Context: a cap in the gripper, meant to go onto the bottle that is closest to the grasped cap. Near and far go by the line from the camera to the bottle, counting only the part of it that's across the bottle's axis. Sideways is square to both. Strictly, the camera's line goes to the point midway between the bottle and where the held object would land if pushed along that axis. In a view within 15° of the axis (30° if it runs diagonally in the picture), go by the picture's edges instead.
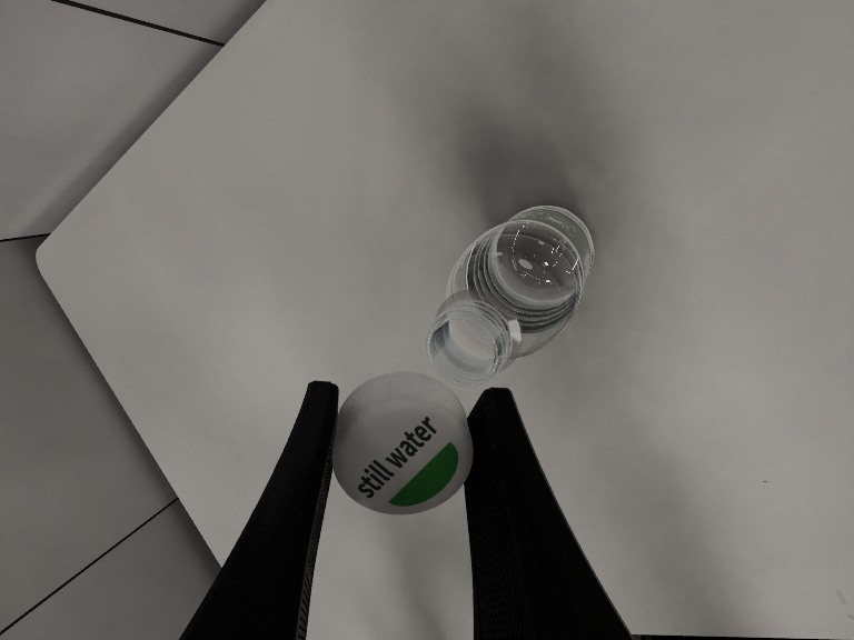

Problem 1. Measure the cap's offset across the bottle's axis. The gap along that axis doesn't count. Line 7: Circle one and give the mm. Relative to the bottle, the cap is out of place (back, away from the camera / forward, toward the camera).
Back, away from the camera, 2 mm
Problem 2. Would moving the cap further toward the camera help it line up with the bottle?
Yes
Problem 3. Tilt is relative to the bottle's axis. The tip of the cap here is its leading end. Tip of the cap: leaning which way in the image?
Left
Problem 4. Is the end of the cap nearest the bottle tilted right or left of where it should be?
left
